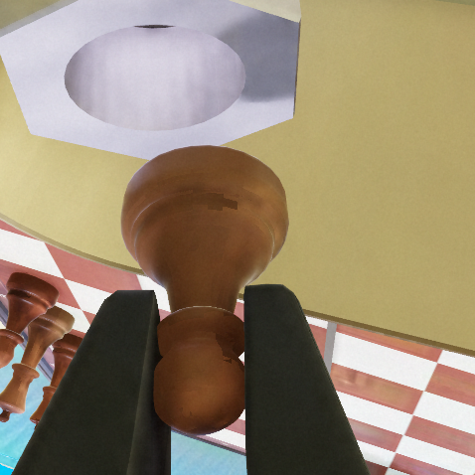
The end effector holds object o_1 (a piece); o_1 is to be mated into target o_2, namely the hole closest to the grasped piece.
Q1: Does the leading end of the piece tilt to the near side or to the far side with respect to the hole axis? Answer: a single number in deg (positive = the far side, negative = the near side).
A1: 15

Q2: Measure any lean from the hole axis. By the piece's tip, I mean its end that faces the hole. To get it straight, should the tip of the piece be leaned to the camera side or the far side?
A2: Lean it 15° to the camera side.

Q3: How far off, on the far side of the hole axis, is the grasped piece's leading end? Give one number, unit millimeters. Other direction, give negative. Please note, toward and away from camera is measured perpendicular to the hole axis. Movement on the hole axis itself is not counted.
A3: 0.5

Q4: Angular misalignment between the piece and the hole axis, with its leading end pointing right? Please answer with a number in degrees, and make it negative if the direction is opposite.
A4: 3

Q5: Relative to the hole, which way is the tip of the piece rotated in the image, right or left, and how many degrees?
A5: Right, 3 degrees

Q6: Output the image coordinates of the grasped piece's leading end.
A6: [205, 201]

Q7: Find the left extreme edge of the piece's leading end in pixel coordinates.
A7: [122, 201]

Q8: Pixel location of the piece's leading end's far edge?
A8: [205, 253]

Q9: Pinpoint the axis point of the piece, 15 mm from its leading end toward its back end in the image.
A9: [204, 358]

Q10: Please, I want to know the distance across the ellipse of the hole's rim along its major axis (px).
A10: 181

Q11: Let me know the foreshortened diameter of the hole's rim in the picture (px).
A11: 105

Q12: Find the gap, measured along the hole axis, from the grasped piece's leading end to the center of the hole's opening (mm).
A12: 11.6

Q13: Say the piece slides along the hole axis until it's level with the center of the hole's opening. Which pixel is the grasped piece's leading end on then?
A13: [199, 83]

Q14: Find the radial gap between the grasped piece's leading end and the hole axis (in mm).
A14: 3.7
